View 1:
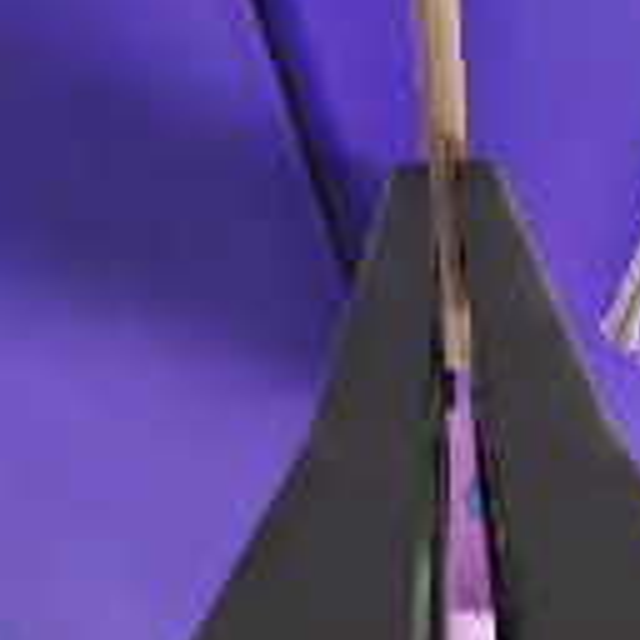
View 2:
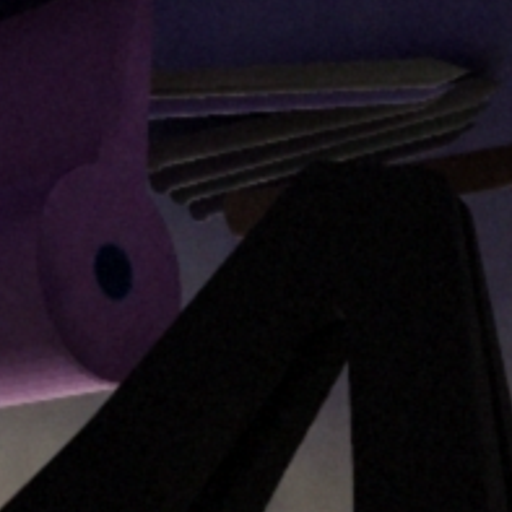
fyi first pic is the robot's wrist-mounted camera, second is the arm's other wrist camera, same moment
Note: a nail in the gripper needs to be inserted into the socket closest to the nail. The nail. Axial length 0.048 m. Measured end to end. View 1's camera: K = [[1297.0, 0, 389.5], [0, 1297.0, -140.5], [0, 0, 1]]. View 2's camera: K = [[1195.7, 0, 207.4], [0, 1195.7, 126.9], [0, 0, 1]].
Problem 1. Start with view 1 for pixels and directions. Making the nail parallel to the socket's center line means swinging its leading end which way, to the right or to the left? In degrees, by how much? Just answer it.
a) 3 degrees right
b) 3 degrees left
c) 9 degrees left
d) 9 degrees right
d
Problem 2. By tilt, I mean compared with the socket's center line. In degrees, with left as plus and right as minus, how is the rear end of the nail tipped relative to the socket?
-9°
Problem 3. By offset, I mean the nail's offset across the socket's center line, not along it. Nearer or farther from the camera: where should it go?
nearer
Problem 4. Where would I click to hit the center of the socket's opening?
(498, 494)
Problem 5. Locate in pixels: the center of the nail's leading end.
(458, 350)
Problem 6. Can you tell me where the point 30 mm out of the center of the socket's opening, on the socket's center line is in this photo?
(433, 255)
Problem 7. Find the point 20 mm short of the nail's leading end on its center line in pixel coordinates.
(445, 176)
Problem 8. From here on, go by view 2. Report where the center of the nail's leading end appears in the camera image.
(232, 214)
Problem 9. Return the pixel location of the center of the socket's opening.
(113, 271)
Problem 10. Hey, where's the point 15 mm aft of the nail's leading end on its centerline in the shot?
(372, 189)
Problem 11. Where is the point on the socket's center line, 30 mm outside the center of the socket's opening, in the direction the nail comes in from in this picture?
(357, 214)
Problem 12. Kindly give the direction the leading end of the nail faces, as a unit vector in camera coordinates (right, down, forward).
[-0.88, 0.19, 0.43]
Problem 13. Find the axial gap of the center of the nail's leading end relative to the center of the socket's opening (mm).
16
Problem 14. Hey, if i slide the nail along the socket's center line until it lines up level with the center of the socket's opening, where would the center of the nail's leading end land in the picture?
(113, 244)
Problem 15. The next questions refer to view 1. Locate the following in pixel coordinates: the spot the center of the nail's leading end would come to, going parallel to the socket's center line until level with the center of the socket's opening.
(490, 469)
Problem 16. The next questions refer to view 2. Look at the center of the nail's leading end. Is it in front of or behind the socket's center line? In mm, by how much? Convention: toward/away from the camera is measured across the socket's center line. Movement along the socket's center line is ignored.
1 mm behind
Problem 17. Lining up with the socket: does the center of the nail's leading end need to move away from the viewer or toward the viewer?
toward
